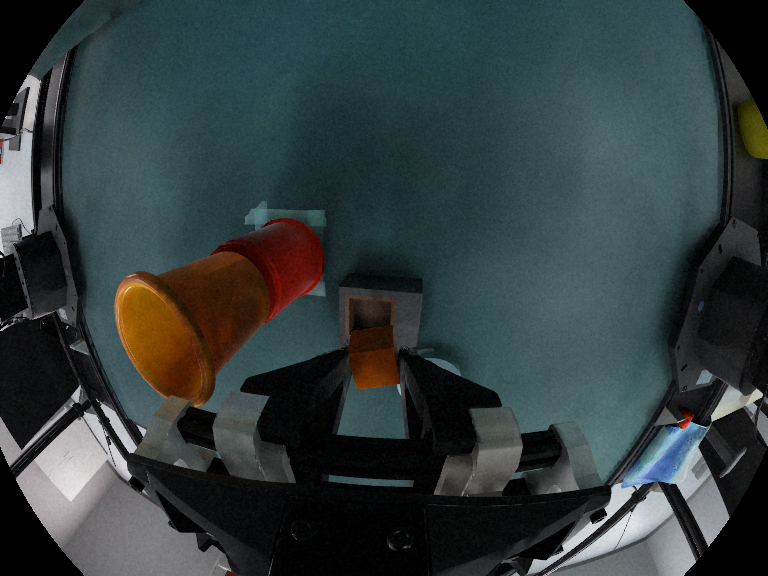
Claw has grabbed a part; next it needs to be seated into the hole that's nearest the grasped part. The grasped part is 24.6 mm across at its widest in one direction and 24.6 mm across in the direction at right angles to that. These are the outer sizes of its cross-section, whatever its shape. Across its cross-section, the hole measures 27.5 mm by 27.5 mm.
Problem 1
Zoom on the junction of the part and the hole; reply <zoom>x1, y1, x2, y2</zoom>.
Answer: <zoom>330, 270, 450, 390</zoom>
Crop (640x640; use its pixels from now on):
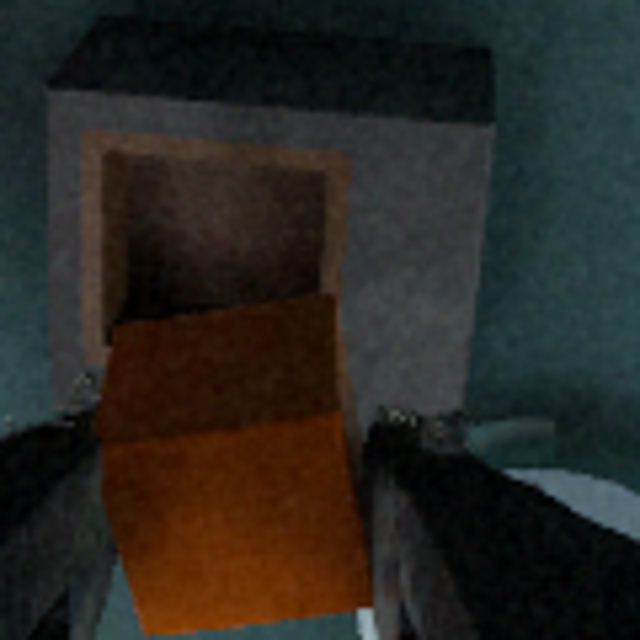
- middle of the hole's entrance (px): (211,263)
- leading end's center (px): (243,401)
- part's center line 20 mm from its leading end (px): (238,505)
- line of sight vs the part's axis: 32°
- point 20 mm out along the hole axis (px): (182,340)
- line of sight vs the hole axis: 28°
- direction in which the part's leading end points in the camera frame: [0.00, -0.35, 0.94]
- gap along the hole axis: 21.9 mm
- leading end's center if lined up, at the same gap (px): (179,348)
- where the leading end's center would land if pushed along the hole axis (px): (268,311)
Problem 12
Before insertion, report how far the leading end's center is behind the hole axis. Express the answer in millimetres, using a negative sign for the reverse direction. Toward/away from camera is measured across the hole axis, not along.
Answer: 4.0
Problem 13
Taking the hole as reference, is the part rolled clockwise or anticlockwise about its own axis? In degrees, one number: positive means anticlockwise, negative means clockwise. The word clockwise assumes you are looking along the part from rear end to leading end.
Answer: 13
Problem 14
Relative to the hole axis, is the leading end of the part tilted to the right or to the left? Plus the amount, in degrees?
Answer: left, 6°
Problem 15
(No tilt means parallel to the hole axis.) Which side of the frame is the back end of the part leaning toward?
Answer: Right
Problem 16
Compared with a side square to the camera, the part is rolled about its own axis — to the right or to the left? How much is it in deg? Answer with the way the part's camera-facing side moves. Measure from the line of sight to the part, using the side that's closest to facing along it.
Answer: left, 14°
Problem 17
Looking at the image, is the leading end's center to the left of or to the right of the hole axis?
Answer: right
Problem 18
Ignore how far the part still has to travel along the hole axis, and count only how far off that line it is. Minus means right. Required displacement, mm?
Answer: 8.7 mm
